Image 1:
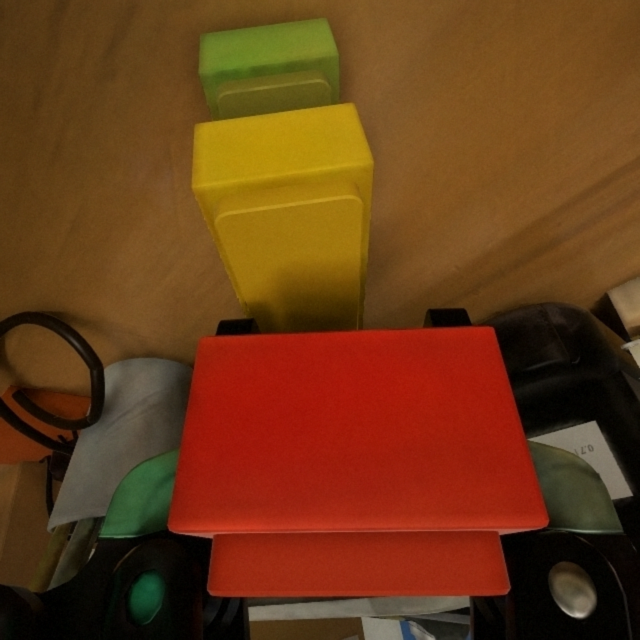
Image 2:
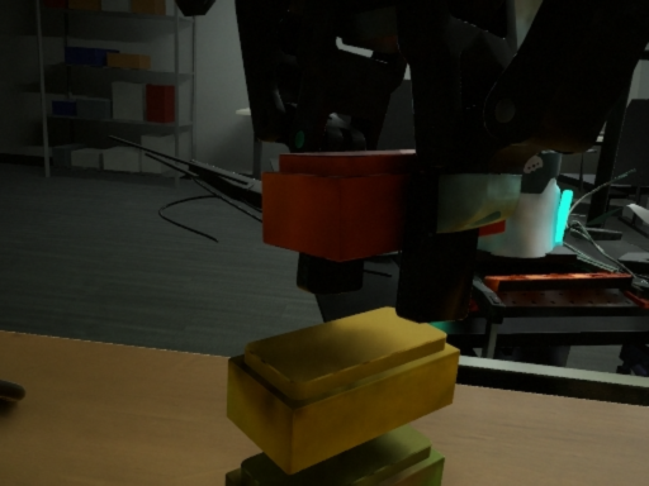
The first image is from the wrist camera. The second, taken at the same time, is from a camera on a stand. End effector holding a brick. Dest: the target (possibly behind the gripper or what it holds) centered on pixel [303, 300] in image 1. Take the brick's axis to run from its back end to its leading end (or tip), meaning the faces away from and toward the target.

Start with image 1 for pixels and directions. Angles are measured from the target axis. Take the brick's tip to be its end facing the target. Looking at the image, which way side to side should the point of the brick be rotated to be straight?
Left
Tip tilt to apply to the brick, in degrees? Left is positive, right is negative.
+7°
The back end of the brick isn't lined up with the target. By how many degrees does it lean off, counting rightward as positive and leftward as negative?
-7°
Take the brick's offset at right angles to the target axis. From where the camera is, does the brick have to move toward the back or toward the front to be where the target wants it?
back
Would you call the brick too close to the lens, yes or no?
Yes
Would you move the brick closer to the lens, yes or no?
No
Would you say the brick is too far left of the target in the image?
No
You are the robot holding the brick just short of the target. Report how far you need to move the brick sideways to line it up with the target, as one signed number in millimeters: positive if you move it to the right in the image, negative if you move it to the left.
-4.7 mm
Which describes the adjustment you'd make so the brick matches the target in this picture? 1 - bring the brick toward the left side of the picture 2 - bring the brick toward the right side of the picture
1
